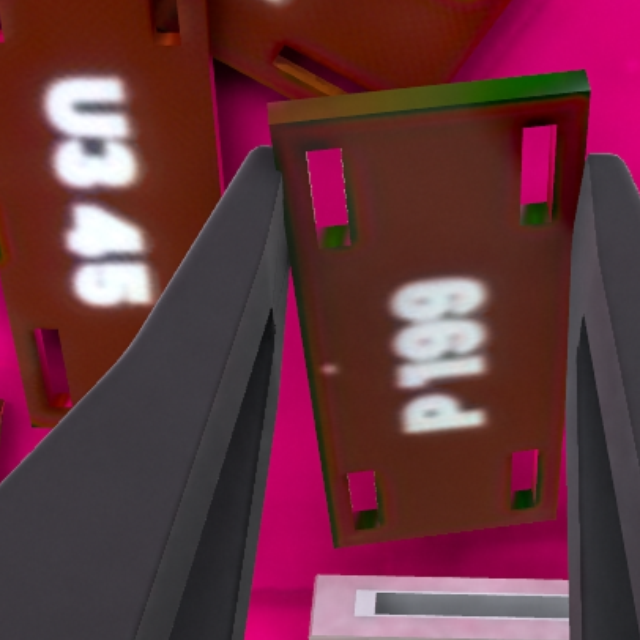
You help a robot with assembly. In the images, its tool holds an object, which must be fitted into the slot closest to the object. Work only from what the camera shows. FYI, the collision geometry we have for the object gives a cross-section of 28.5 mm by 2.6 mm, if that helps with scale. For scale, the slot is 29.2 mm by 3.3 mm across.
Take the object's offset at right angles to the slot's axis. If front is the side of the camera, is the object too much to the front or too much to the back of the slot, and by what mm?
Too much to the back, 2 mm.

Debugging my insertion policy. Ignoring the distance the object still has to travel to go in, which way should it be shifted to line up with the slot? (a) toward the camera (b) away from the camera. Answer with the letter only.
a

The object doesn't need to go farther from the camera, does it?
No, it doesn't.

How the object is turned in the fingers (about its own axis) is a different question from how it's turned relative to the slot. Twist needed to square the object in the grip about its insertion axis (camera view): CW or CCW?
CW

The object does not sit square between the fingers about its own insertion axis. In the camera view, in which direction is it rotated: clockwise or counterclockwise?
Counterclockwise

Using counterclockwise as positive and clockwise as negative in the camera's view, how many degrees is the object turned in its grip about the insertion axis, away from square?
+10°

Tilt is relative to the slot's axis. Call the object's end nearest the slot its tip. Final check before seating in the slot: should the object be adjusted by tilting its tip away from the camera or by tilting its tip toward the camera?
It should be adjusted by tilting its tip 4° toward the camera.

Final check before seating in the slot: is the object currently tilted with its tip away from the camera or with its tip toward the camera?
It is tilted with its tip 4° away from the camera.

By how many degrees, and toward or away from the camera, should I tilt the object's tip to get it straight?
4 degrees, toward the camera.

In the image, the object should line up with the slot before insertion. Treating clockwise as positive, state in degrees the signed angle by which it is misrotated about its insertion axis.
-10°

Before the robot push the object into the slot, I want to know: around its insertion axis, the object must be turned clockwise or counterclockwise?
Clockwise

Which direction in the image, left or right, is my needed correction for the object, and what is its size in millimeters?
Right, 5 mm

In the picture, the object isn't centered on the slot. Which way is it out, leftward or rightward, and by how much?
Leftward, 5 mm
